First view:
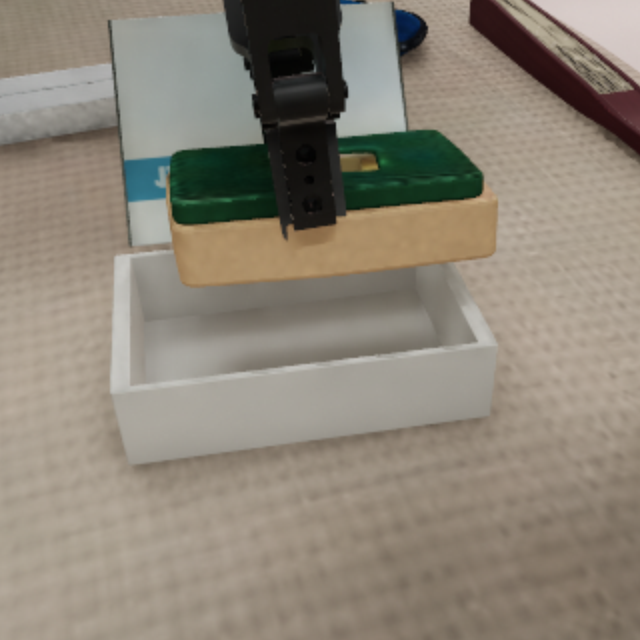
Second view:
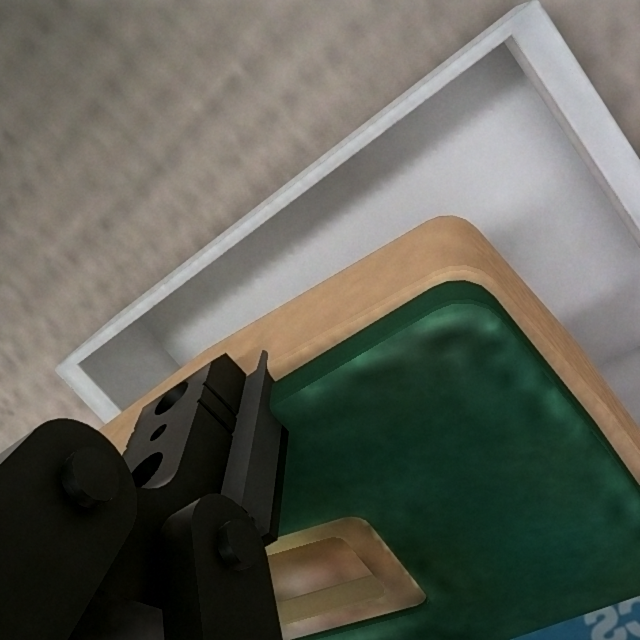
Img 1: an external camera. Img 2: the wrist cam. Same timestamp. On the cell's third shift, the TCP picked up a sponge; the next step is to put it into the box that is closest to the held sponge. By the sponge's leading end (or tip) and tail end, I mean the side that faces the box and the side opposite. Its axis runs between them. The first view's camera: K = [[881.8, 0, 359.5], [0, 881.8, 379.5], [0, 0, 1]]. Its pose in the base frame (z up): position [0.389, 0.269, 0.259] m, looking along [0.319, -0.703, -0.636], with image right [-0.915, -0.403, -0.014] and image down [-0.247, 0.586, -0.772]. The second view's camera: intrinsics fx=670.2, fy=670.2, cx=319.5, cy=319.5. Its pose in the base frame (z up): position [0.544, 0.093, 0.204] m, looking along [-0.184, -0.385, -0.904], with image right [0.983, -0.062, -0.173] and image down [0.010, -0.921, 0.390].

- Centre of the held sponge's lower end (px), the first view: (326, 240)
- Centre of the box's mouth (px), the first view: (293, 295)
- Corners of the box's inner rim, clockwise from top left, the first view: (133, 254), (422, 224), (478, 342), (128, 385)
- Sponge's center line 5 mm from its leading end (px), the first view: (325, 227)
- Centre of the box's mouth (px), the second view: (377, 375)
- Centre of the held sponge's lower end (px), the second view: (319, 464)
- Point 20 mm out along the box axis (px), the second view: (368, 421)
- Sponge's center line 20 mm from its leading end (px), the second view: (311, 540)
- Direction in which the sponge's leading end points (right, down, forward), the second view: [0.08, -0.51, 0.86]
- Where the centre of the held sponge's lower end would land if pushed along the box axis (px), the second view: (335, 412)
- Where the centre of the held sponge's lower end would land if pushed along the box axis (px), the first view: (328, 287)
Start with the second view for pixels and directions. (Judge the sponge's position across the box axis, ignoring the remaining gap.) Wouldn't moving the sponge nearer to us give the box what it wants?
Yes
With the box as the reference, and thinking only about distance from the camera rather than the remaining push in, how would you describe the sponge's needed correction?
Closer to the camera
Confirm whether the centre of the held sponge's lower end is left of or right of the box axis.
Left
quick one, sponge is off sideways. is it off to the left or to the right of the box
to the left
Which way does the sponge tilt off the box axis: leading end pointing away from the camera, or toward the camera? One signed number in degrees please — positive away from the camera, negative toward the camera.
-6
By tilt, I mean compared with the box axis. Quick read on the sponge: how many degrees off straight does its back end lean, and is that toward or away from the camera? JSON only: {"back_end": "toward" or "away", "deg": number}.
{"back_end": "away", "deg": 6}
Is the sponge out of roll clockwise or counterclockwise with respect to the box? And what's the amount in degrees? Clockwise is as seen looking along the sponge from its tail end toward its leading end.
Clockwise, 1°
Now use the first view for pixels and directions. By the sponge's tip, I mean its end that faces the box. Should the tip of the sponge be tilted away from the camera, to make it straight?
Yes
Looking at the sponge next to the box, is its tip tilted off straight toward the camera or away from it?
Its tip is tilted off toward the camera.
